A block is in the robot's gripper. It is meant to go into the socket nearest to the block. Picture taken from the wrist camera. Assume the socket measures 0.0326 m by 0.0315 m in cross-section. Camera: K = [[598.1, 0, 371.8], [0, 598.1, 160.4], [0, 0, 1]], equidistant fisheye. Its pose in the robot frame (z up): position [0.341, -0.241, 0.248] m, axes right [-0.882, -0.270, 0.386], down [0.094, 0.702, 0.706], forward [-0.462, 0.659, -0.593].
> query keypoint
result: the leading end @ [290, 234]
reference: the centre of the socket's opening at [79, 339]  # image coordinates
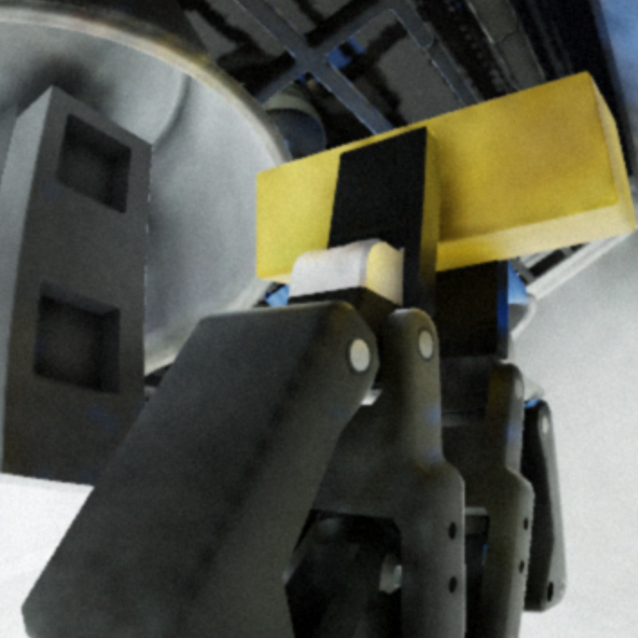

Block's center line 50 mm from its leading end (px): [470, 192]
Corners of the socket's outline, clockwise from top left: [41, 279], [120, 308], [118, 396], [32, 374]
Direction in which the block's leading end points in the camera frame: [-0.85, 0.24, 0.48]
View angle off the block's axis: 52°
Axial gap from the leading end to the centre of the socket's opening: 82 mm
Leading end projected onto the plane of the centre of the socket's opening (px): [104, 319]

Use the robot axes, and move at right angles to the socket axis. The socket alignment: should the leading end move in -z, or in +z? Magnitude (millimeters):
+z, 9 mm

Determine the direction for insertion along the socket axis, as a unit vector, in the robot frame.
[0.61, 0.76, -0.24]

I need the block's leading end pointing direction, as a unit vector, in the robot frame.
[0.55, 0.71, -0.44]

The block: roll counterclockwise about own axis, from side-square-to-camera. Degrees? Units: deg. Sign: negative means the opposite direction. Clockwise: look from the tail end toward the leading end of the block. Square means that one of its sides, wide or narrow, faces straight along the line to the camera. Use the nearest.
-19

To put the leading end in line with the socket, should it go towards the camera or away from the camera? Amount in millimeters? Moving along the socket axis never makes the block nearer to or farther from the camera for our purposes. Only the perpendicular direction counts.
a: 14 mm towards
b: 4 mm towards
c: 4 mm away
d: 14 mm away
a

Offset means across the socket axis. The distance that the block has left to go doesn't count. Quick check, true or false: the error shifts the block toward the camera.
False

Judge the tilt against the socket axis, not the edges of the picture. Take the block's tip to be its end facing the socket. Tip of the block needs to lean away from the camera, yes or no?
No

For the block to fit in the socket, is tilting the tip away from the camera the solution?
No

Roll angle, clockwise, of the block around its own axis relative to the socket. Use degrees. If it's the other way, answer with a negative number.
-8

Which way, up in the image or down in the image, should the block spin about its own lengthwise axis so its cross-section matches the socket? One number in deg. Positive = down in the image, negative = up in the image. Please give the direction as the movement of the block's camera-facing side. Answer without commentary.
-8

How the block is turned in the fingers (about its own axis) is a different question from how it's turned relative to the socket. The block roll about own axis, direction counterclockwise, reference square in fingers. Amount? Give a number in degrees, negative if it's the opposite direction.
13

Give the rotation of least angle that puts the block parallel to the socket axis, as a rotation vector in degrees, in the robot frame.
[9, -8, -1]
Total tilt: 12°
